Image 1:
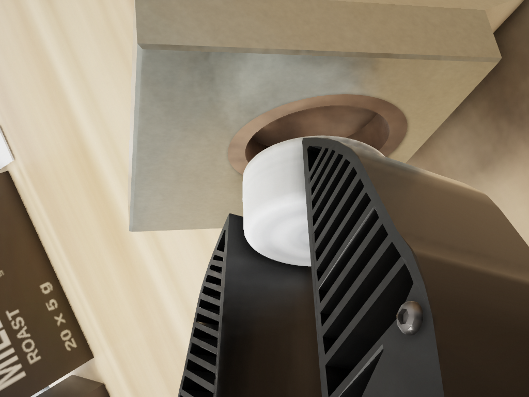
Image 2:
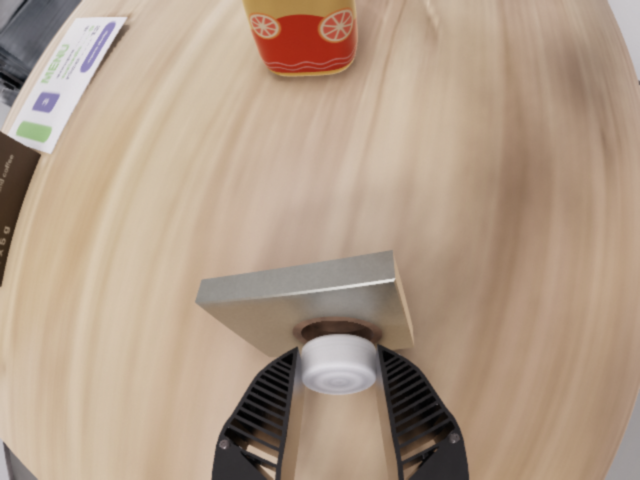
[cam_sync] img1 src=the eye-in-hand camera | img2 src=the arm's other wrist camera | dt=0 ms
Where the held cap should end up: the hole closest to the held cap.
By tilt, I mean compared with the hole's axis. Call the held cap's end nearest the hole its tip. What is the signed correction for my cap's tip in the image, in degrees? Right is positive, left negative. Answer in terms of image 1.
-7°
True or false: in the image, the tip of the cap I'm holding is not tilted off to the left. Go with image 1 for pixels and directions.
True
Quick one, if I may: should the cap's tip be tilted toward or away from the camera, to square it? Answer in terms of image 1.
Toward
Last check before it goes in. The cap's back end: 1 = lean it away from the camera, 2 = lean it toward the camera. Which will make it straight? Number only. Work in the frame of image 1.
1
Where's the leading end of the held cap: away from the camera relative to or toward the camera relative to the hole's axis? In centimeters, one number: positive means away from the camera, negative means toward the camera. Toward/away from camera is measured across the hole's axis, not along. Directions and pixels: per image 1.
-0.2
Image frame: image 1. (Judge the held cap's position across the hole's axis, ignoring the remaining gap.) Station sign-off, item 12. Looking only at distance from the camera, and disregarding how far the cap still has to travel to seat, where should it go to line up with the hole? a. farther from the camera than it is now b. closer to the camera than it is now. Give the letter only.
a
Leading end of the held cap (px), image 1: (316, 180)
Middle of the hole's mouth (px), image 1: (317, 145)
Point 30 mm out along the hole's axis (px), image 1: (341, 276)
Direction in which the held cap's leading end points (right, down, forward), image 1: [0.01, -0.86, 0.52]
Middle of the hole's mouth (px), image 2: (337, 335)
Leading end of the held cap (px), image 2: (338, 353)
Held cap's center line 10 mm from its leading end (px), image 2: (338, 374)
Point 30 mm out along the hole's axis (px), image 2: (334, 402)
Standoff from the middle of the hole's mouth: 0.9 cm
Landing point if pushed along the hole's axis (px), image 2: (339, 333)
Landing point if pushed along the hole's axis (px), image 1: (309, 141)
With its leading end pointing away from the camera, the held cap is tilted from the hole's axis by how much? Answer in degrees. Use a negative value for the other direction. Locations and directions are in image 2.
11
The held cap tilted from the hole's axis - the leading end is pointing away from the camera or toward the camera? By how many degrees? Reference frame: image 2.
Away, 11 degrees
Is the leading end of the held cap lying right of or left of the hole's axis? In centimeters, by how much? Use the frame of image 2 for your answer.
Right, 0.1 cm
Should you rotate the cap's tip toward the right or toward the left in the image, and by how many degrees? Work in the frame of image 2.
Toward the right, 3°
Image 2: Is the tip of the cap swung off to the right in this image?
No.
